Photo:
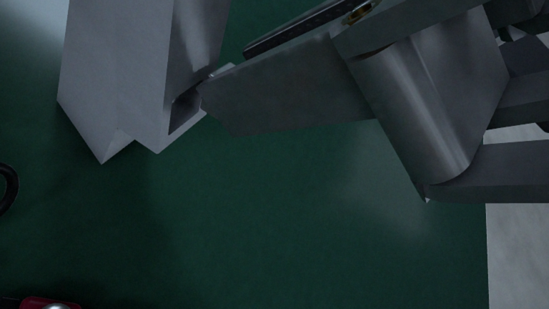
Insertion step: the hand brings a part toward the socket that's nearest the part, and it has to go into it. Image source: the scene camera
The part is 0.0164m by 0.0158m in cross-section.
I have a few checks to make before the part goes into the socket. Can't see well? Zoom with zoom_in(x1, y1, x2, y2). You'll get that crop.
zoom_in(90, 0, 290, 200)
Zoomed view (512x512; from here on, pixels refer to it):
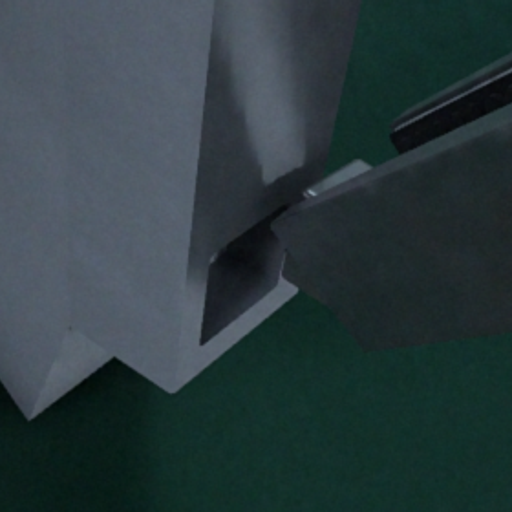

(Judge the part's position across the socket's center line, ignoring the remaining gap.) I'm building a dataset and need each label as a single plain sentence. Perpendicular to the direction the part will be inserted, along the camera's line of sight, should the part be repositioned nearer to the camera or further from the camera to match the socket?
It should be repositioned nearer to the camera.

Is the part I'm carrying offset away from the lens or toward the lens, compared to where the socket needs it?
It's offset away from the lens.

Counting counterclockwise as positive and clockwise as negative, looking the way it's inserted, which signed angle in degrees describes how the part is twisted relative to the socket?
-5.0°

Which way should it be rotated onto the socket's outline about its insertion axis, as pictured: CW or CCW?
CCW

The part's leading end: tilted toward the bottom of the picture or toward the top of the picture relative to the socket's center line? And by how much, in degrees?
down, 0.1°

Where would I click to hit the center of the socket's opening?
[247, 272]

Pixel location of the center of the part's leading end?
[321, 214]

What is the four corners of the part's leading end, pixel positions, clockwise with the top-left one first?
[298, 188], [364, 151], [340, 236], [277, 278]

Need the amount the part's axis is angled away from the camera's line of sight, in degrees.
67.7°

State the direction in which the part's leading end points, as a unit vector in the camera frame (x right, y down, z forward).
[-0.83, -0.53, 0.16]

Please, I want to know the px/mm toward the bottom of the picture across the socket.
6.9

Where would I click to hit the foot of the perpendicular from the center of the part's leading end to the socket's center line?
[269, 286]

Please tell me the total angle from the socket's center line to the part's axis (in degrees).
1.2°

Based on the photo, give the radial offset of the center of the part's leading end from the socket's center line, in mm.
13 mm
